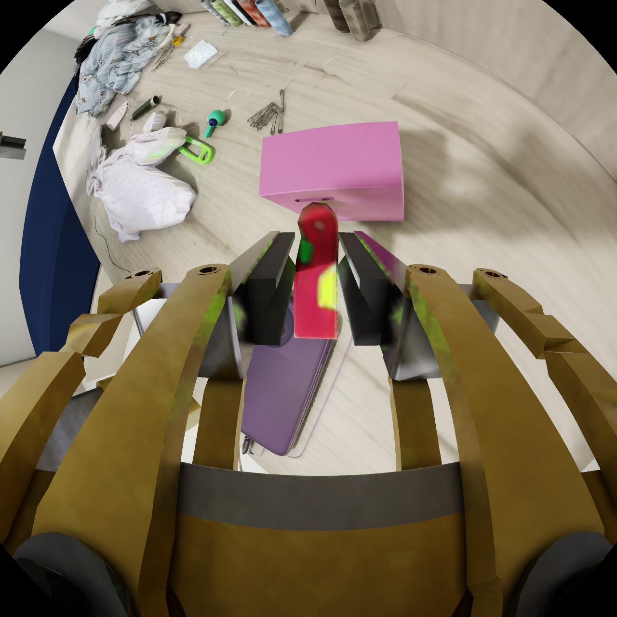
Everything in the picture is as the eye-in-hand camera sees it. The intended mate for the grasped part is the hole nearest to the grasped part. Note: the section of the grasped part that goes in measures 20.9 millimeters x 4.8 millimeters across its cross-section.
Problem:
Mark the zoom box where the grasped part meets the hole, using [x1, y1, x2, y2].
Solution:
[190, 160, 420, 390]
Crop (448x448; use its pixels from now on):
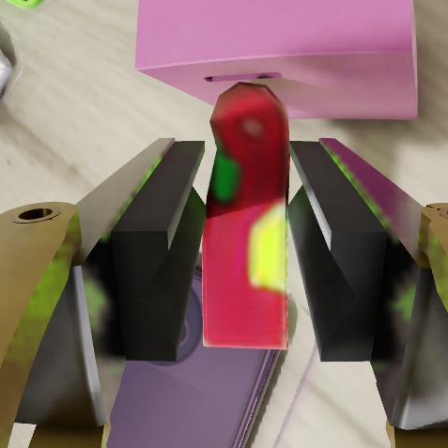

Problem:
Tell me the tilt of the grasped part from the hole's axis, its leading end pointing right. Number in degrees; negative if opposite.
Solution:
-1

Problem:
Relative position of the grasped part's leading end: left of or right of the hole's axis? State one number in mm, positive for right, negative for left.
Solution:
1.9

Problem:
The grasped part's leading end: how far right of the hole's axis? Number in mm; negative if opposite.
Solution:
1.9

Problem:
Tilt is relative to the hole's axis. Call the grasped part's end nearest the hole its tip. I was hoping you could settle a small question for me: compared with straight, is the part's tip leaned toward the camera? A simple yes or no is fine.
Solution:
Yes

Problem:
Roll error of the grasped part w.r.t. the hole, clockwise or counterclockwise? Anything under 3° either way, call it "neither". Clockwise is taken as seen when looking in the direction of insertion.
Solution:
clockwise

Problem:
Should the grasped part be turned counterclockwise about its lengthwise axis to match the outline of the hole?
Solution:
yes

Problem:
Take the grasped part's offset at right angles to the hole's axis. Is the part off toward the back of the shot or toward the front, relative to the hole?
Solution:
Toward the front

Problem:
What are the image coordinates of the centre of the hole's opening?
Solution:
(242, 77)

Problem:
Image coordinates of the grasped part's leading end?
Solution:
(249, 82)

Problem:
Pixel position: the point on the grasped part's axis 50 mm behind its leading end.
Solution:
(248, 272)

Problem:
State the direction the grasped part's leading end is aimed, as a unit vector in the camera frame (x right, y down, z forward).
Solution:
[0.00, -0.96, -0.27]

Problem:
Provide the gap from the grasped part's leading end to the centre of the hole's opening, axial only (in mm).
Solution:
2.5 mm

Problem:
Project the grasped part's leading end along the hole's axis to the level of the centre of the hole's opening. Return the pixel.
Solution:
(250, 73)

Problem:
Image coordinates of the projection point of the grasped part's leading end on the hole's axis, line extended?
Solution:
(242, 86)

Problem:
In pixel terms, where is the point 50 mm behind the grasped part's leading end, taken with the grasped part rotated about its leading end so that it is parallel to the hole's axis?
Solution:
(245, 276)

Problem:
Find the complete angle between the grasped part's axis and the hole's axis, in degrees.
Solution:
7°
